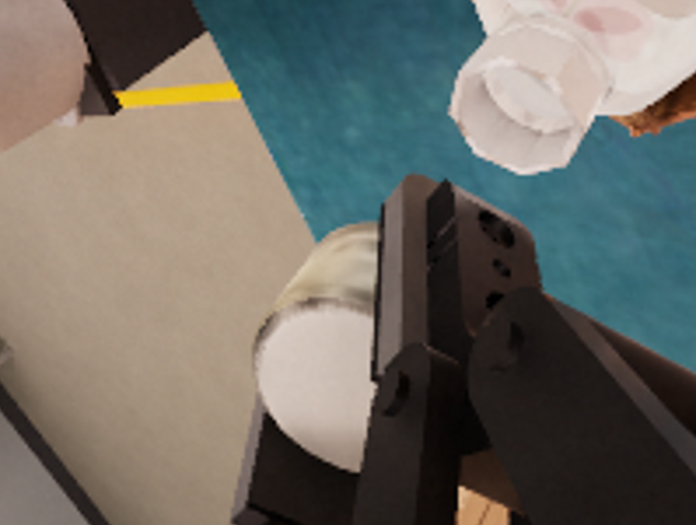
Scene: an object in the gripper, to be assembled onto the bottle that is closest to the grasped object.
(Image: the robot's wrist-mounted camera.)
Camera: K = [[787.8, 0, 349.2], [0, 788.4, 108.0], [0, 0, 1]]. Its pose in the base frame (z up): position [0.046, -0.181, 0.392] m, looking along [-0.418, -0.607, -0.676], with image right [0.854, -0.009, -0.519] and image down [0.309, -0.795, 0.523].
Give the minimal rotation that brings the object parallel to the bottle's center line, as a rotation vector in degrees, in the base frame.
[15, -10, 0]
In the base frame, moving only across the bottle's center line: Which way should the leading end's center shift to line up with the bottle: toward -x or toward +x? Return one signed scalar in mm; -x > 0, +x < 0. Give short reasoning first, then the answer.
Move to the right ≈ -1.9 mm, along [0.94, -0.35, 0.00]
Move further from the camera ≈ -14.9 mm, along [-0.35, -0.94, 0.00]
x: -1.9 × 0.94 + -14.9 × -0.35 = 3.4 mm
=> -3.4
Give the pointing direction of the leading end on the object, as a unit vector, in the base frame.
[-0.17, -0.26, -0.95]
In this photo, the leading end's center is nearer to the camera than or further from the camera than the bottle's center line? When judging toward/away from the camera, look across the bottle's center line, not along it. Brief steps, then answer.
Leading end at [390, 308], bottle at [511, 118]
Gap along the axis ≈ 40.0 mm
Pushed straight on, it lands at [487, 169]
Its miss has a component of 56.5 px further from the camera
Scale that way ≈ 3.8 px/mm
Offset = 56.5 / 3.8 = 14.9 mm
=> further
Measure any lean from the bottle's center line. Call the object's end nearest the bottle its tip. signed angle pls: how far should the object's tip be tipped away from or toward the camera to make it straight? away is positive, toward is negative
-18°
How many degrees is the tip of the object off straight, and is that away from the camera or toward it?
18°, away from the camera
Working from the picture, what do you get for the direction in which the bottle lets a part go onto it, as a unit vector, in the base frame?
[0.00, 0.00, -1.00]
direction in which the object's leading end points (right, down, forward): [0.35, -0.34, 0.87]
